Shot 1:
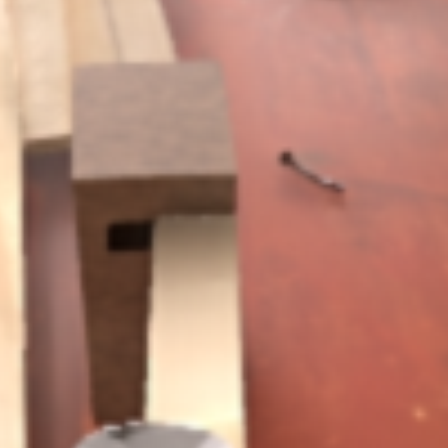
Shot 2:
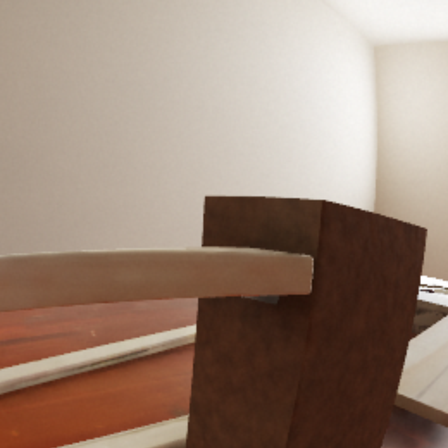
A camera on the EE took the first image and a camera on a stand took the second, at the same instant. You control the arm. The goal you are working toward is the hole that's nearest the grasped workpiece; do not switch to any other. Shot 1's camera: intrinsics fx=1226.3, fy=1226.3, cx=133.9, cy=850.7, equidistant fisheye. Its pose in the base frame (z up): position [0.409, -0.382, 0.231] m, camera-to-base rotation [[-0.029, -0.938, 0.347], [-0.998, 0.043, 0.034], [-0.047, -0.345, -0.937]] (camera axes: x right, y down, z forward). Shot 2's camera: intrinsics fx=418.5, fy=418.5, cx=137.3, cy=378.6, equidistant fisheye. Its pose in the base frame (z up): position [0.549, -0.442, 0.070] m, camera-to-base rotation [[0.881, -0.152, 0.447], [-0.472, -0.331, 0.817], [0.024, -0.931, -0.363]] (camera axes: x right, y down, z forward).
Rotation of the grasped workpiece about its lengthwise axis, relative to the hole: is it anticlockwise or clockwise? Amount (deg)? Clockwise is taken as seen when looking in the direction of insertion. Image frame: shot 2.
anticlockwise, 2°
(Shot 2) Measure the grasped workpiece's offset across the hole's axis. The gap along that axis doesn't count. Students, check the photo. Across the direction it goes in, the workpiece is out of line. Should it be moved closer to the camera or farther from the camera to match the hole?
Farther
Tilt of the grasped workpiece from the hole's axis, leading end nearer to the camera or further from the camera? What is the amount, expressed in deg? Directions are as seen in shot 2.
nearer, 3°
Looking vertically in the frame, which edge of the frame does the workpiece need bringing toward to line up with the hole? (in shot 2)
The bottom edge
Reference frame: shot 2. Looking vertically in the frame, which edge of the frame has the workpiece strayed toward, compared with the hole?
The top edge
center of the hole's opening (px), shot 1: [152, 236]
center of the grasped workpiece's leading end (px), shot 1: [196, 224]
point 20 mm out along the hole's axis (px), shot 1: [155, 301]
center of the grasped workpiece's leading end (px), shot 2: [280, 269]
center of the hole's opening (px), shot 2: [246, 277]
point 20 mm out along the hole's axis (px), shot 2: [157, 279]
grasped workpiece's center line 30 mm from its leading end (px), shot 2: [120, 269]
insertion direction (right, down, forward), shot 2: [0.88, -0.15, 0.45]
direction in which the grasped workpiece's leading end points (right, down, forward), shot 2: [0.91, -0.13, 0.40]
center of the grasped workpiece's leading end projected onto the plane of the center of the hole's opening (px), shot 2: [281, 269]
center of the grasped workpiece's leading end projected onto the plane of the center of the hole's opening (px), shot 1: [195, 223]
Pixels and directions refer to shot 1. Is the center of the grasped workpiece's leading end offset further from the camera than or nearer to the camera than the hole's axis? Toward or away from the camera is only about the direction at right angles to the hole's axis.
nearer
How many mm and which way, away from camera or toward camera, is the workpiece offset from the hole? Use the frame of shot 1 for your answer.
3 mm toward the camera.
